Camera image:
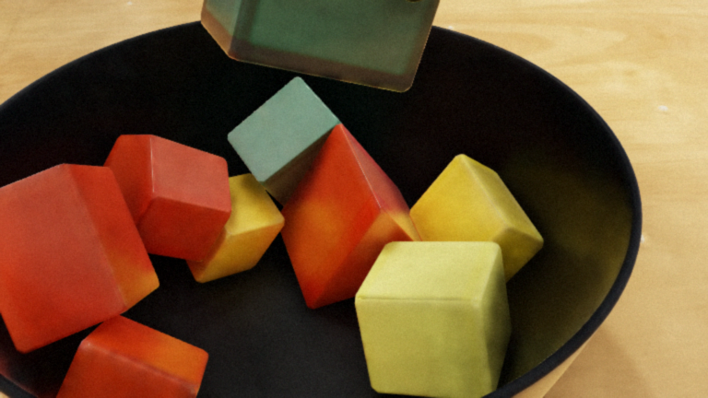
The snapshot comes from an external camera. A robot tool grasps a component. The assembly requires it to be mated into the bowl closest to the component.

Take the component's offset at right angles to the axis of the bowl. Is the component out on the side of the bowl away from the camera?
No
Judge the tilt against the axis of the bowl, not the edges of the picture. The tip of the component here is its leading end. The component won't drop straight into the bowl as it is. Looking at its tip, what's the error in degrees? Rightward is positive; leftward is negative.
-18°
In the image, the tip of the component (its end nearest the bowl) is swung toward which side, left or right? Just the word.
left
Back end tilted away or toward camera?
away
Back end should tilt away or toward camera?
toward
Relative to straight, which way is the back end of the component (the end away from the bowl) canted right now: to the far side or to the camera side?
Far side
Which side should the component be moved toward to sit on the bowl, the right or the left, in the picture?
left
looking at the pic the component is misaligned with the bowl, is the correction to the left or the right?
to the left
